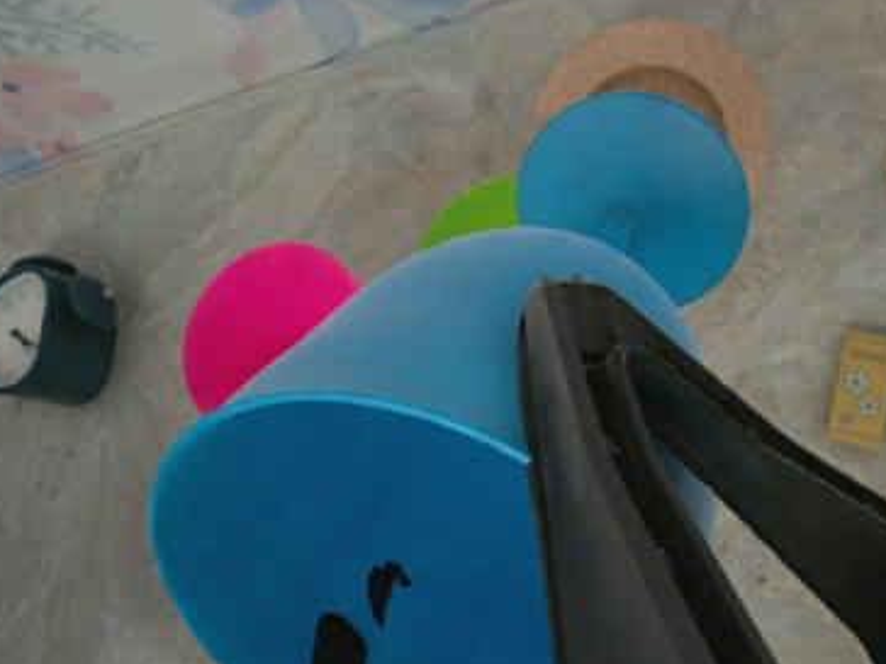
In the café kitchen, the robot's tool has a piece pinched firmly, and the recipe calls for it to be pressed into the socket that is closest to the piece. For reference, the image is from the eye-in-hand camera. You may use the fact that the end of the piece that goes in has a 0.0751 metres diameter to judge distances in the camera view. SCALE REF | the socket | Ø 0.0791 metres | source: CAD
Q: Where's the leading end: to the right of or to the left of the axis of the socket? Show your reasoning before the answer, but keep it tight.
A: Leading end at (628, 209), socket at (647, 147)
Gap along the axis ≈ 151.5 mm
Pushed straight in, it lands at (635, 140)
Its miss has a component of 12.4 px left
Scale that way ≈ 2.0 px/mm
Offset = 12.4 / 2.0 = 6.2 mm
Answer: Left

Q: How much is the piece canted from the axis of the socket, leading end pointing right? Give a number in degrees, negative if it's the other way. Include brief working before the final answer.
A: Leading end at (628, 209)
50 mm back along its center line: (592, 277)
If it were straight, that would be at (624, 254)
The difference has a component of 31.6 px left
At about 3.81 px/mm, that's 31.6 / 3.81 = 8.3 mm
Its tail end leans asin(8.3 / 50) = 10° that way, so its leading end points right
Answer: 10

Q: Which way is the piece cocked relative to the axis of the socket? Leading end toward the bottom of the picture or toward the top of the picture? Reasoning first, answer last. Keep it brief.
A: Leading end at (628, 209)
50 mm back along its center line: (592, 277)
If it were straight, that would be at (624, 254)
The difference has a component of 25.3 px toward the bottom of the picture
At about 3.64 px/mm, that's 25.3 / 3.64 = 7.0 mm
Its tail end leans asin(7.0 / 50) = 8° that way, so its leading end points toward the top of the picture
Answer: Up

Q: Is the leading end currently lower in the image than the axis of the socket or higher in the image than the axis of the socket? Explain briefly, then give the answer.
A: Leading end at (628, 209), socket at (647, 147)
Gap along the axis ≈ 151.5 mm
Pushed straight in, it lands at (635, 140)
Its miss has a component of 6.8 px toward the top of the picture
Scale that way ≈ 2.02 px/mm
Offset = 6.8 / 2.02 = 3.4 mm
Answer: Higher

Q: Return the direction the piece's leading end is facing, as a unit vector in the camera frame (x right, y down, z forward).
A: [0.28, -0.48, 0.83]

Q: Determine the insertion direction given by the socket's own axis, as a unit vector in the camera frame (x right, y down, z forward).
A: [0.12, -0.37, 0.92]
